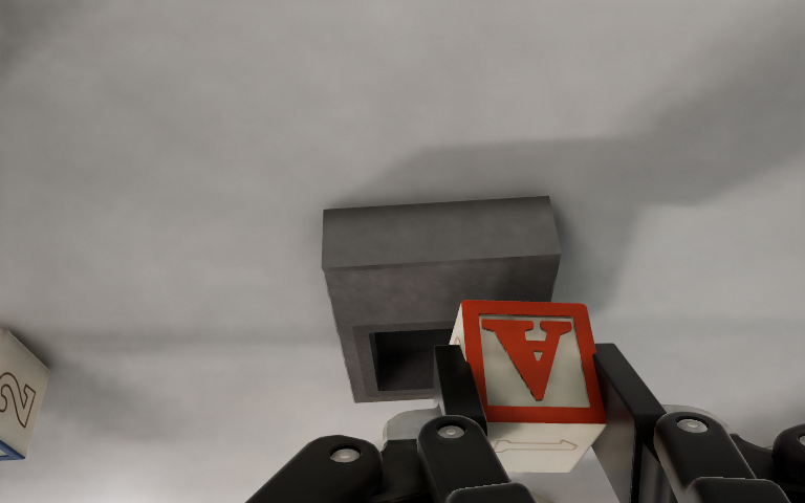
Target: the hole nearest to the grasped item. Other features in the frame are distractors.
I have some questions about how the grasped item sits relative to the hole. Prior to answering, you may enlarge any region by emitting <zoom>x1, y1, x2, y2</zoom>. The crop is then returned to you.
<zoom>305, 3, 805, 503</zoom>
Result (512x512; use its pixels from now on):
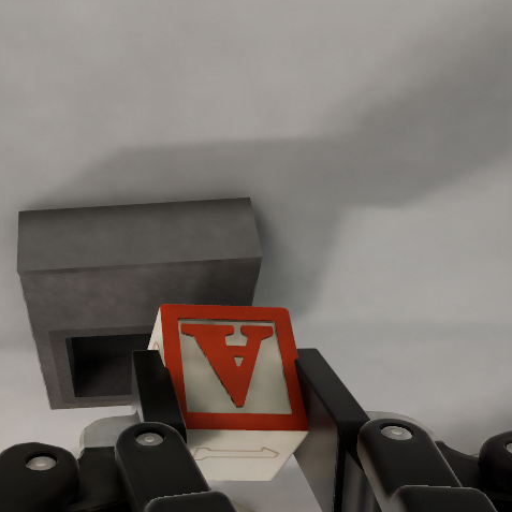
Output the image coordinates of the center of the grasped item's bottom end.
[210, 337]
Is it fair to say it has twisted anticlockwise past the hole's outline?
No
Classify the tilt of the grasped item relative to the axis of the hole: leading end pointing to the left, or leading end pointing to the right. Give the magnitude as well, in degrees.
0.7° right
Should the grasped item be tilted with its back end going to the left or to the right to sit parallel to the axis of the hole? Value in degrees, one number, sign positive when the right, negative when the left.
0.7
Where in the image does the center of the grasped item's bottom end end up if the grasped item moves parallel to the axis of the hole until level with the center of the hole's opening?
[206, 309]
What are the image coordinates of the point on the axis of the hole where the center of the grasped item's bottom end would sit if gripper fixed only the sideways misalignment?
[135, 392]
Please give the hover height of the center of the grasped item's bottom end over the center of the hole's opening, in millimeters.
7.9
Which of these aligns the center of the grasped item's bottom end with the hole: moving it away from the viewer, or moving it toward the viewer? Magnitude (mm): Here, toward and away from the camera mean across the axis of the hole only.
26.1 mm away
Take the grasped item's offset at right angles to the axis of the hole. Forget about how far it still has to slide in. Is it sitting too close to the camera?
Yes
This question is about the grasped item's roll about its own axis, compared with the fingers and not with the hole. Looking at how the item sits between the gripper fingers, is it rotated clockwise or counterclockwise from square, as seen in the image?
Clockwise
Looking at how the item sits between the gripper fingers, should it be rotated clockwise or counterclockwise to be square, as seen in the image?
Counterclockwise
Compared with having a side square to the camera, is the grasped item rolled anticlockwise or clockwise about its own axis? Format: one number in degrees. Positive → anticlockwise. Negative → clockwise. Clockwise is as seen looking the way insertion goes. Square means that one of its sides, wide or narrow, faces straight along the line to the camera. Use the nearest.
-15.6
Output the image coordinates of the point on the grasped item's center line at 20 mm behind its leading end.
[220, 414]
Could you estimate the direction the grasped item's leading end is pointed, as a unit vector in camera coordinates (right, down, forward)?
[-0.03, -0.81, 0.59]
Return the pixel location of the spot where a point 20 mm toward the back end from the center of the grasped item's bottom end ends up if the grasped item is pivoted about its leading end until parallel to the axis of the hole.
[222, 414]
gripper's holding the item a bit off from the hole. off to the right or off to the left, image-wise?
to the right
